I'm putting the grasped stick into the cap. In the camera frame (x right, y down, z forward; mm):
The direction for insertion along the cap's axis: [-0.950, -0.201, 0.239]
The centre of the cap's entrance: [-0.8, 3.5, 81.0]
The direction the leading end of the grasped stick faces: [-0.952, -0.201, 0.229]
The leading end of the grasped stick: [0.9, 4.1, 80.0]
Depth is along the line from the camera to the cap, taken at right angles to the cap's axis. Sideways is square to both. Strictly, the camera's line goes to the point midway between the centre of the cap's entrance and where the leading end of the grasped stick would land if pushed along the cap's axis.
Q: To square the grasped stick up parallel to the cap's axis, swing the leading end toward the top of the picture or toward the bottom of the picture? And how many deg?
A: 0.0°
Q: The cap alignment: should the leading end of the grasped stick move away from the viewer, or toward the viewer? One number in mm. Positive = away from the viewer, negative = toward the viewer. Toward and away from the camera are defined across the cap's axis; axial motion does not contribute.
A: +0.4
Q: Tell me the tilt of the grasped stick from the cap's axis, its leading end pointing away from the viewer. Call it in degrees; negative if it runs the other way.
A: -0.6
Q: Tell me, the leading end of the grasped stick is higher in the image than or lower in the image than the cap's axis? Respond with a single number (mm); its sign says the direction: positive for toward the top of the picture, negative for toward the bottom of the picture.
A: -0.3
